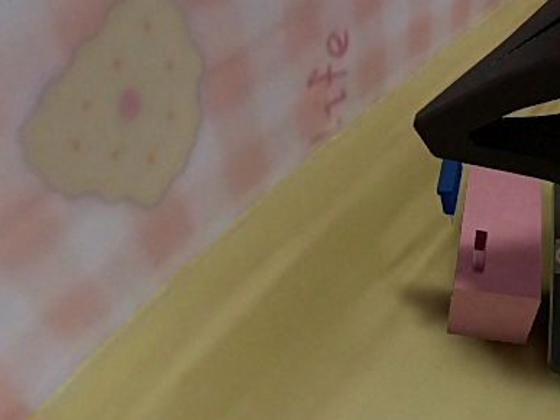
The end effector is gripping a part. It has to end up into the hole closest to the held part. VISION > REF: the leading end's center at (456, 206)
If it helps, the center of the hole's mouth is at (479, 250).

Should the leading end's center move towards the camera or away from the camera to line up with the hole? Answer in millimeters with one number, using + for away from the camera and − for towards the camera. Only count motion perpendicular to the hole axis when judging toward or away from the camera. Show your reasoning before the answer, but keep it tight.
Leading end at (456, 206), hole at (479, 250)
Gap along the axis ≈ 27.3 mm
Pushed straight in, it lands at (448, 263)
Its miss has a component of 17.6 px towards the camera
Scale that way ≈ 2.26 px/mm
Offset = 17.6 / 2.26 = 7.8 mm
Answer: +7.8

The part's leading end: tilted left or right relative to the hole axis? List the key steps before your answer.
Leading end at (456, 206)
10 mm back along its center line: (452, 184)
If it were straight, that would be at (459, 181)
The difference has a component of 6.2 px left
At about 3.5 px/mm, that's 6.2 / 3.5 = 1.8 mm
Its upper end leans asin(1.8 / 10) = 10° that way, so its leading end points right
Answer: Right

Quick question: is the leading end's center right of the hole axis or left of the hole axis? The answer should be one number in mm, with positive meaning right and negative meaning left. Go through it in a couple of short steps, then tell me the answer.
Leading end at (456, 206), hole at (479, 250)
Gap along the axis ≈ 27.3 mm
Pushed straight in, it lands at (448, 263)
Its miss has a component of 28.5 px left
Scale that way ≈ 2.94 px/mm
Offset = 28.5 / 2.94 = 9.7 mm
Answer: -9.7

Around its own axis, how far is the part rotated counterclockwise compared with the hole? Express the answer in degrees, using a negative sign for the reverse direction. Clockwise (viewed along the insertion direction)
-2

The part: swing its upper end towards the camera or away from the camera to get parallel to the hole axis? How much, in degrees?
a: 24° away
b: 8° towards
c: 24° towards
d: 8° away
d

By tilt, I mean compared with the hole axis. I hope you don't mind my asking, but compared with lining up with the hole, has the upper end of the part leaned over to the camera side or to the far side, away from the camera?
Camera side

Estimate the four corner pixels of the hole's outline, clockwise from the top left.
(476, 229), (487, 231), (483, 272), (471, 271)

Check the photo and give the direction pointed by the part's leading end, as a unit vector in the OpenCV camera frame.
[0.19, 0.55, 0.81]

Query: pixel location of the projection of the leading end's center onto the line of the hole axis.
(490, 193)

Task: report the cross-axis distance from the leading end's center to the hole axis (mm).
12.4 mm
